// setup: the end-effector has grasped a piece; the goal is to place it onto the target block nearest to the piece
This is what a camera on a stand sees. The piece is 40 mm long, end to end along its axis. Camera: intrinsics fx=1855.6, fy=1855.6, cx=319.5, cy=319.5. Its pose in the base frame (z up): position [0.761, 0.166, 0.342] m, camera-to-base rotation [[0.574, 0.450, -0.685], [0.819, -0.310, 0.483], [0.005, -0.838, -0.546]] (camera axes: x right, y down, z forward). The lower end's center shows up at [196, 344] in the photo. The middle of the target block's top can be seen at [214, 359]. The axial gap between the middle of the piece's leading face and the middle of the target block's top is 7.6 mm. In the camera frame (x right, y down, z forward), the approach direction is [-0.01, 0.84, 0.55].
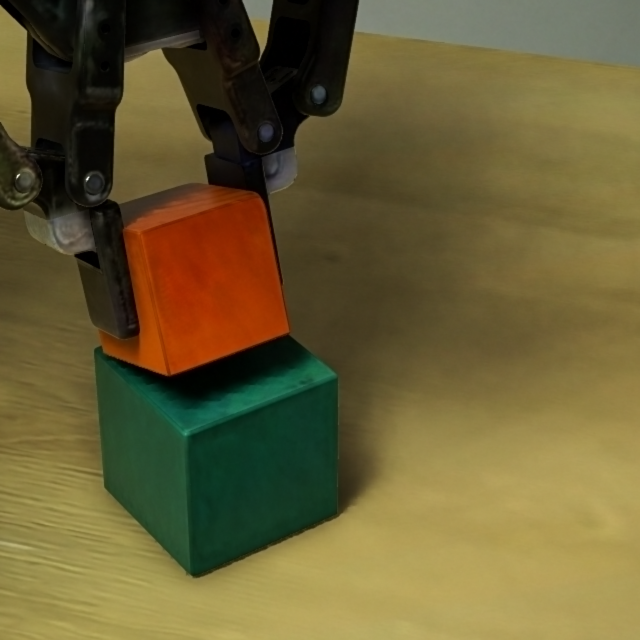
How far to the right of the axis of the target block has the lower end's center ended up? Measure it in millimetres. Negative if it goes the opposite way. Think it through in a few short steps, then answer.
Lower end at [196, 344], target block at [214, 359]
Gap along the axis ≈ 7.6 mm
Pushed straight on, it lands at [196, 366]
Its miss has a component of 18.0 px left
Scale that way ≈ 3.61 px/mm
Offset = 18.0 / 3.61 = 5.0 mm
Answer: -5.0

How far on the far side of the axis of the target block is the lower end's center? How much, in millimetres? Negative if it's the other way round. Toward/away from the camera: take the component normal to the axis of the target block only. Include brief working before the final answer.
Lower end at [196, 344], target block at [214, 359]
Gap along the axis ≈ 7.6 mm
Pushed straight on, it lands at [196, 366]
Its miss has a component of 6.5 px to the near side
Scale that way ≈ 2.04 px/mm
Offset = 6.5 / 2.04 = 3.2 mm
Answer: -3.2

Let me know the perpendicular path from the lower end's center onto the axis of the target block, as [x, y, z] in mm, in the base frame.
[-0.2, 5.9, 0.0]

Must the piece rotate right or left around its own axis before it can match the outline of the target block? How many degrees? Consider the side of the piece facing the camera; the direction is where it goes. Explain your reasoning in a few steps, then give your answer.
Across its lower end, its midline runs from [134, 365] to [255, 322]
Matched to the target block, that would run from [134, 366] to [254, 322]
So it's rolled about 0°
Answer: 0°

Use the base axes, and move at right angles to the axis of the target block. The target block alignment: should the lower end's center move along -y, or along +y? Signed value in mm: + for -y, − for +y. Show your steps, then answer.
Move right ≈ 5.0 mm, along [0.51, 0.86, 0.00]
Move to the far side ≈ 3.2 mm, along [-0.86, 0.51, 0.00]
y: 5.0 × 0.86 + 3.2 × 0.51 = 5.9 mm
Answer: -5.9

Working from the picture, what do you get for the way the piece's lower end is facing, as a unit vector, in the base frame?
[0.33, -0.01, -0.94]

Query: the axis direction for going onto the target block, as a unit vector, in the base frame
[0.00, 0.00, -1.00]

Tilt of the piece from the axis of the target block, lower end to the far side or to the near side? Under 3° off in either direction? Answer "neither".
Near side

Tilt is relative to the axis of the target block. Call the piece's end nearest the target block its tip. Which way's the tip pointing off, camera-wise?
Toward the camera.

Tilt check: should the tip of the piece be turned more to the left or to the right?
left

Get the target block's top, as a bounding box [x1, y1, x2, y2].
[91, 292, 340, 434]

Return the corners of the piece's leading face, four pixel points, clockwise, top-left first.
[102, 354], [220, 312], [291, 333], [169, 378]

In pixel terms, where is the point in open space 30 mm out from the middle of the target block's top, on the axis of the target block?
[211, 267]
